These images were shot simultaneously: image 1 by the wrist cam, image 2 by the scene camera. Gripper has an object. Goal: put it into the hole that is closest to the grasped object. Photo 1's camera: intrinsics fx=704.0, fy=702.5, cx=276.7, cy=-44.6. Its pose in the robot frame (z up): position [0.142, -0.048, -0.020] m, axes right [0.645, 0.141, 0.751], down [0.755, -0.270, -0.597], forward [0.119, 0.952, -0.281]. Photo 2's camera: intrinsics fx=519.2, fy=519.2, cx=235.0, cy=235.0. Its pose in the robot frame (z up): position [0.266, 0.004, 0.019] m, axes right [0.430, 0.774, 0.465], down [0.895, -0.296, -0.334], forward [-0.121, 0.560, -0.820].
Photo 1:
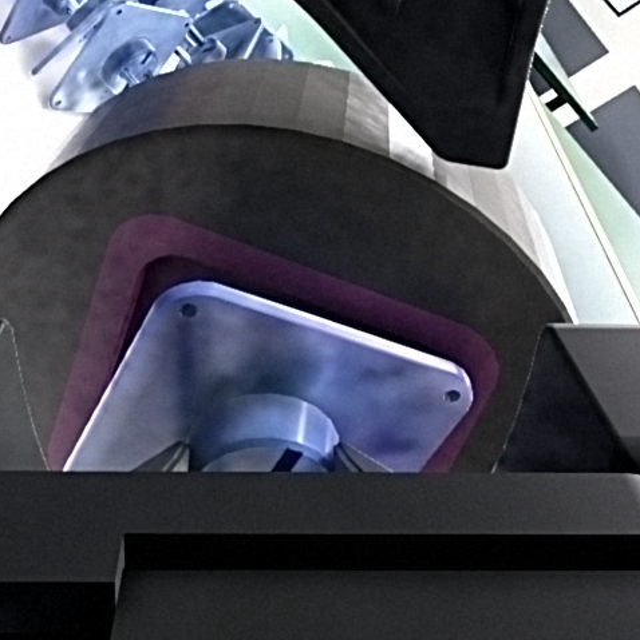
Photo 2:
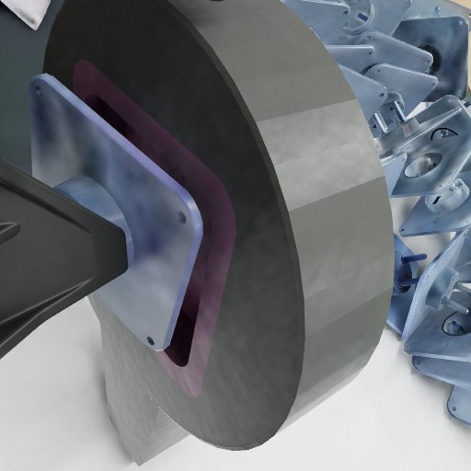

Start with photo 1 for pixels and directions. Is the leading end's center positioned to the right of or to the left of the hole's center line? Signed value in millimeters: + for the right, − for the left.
1.9

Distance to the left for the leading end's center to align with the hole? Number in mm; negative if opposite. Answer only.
1.9

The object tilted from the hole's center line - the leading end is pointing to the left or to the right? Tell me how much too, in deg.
Left, 10°

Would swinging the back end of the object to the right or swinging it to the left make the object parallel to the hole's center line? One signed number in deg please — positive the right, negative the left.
-10

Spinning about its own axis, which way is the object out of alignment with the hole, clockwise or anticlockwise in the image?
It's out clockwise.

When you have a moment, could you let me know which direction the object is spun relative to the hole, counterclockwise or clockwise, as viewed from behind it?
Clockwise

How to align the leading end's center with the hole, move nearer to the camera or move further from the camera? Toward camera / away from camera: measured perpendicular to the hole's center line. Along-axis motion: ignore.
Further

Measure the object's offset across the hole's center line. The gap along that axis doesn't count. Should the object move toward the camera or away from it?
away

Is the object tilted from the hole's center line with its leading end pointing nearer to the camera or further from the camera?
Nearer

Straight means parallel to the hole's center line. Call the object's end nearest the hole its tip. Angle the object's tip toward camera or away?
away

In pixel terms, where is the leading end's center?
(262, 431)

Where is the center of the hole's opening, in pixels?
(255, 418)

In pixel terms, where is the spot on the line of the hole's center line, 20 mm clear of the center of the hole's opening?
(237, 513)

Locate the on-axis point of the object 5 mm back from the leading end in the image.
(262, 457)

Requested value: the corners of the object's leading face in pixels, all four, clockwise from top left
(173, 265), (486, 370), (333, 563), (52, 488)

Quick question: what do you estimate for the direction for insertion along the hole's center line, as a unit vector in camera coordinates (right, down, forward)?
[0.14, -0.27, 0.95]

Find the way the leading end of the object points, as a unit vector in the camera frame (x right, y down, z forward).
[-0.03, -0.36, 0.93]

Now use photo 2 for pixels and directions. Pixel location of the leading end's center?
(107, 220)

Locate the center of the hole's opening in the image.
(135, 233)

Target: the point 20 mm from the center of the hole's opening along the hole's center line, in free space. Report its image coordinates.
(73, 254)

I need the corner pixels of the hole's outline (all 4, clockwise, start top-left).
(83, 81), (217, 208), (185, 378), (86, 248)

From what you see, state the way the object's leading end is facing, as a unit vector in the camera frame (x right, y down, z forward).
[0.65, -0.43, 0.62]

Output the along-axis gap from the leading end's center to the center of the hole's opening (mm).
9.8 mm

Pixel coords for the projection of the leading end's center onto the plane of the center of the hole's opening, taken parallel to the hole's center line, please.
(137, 211)

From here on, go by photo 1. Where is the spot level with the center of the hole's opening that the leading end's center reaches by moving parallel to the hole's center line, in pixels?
(269, 389)

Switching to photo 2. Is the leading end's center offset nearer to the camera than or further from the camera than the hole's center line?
Nearer
